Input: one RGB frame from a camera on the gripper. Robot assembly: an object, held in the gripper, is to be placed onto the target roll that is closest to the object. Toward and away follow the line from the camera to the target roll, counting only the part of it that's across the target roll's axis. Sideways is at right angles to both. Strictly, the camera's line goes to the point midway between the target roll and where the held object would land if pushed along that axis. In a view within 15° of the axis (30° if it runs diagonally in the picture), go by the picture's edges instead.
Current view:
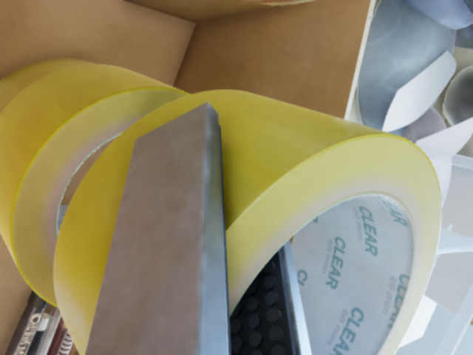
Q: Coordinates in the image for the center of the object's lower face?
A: x=210, y=238
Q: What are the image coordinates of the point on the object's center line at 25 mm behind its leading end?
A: x=249, y=270
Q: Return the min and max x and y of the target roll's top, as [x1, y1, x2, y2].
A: [9, 86, 241, 316]
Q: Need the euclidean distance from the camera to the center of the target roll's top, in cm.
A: 20.1 cm
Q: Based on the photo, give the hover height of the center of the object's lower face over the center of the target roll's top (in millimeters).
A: 48.9
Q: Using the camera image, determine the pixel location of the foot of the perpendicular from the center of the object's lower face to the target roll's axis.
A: x=205, y=260
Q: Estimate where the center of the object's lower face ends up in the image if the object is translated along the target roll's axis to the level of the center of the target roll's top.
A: x=151, y=190
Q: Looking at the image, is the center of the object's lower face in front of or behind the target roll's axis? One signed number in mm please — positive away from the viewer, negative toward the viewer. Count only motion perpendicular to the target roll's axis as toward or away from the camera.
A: -6.1
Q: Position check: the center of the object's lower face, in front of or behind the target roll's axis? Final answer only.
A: In front
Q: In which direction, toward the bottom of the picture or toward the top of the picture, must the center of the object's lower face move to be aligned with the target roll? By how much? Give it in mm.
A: 8.1 mm down
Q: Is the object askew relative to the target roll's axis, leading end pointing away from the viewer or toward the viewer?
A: Away
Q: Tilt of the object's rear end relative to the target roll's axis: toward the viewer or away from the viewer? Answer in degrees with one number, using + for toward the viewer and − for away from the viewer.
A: +3
